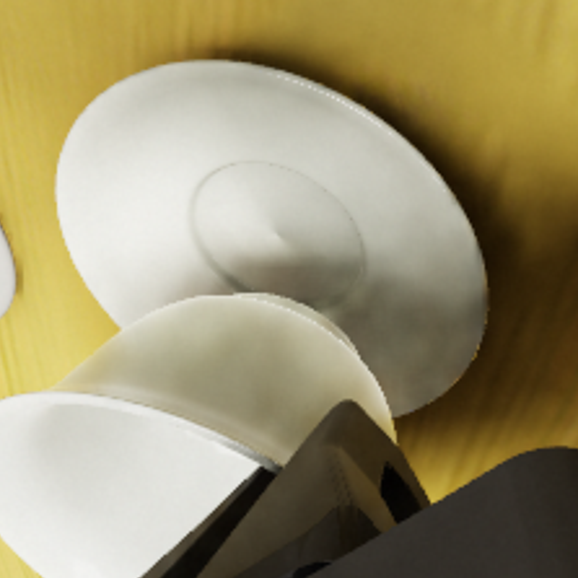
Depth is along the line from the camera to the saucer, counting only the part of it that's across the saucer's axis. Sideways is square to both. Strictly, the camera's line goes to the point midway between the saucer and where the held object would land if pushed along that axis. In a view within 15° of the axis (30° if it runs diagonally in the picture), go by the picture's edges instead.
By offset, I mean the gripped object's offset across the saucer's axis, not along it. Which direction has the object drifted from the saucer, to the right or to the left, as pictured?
It has drifted to the right.
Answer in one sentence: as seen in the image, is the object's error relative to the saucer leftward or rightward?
Its error is rightward.
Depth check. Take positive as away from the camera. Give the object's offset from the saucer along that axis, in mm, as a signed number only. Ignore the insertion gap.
+13.6
